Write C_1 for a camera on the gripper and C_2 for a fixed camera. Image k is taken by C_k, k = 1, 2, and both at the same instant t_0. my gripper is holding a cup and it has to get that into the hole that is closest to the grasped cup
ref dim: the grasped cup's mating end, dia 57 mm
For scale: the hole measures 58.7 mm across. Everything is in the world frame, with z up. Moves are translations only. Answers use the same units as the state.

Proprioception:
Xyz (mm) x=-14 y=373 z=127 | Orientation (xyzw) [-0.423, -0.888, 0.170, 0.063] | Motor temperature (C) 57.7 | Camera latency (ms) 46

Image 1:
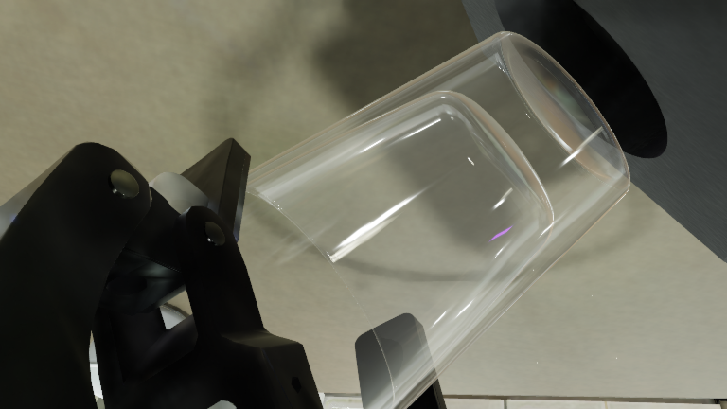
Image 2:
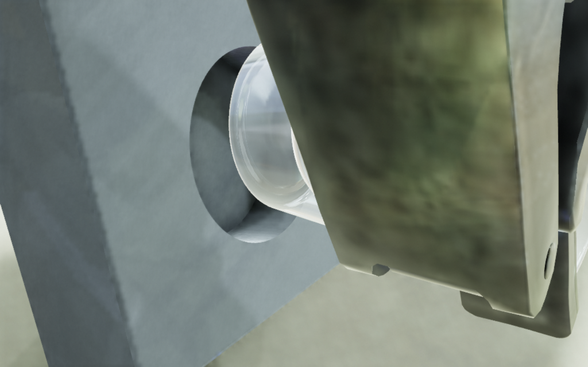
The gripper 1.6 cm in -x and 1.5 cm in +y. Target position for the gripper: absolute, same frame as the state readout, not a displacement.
x=-30 y=388 z=127
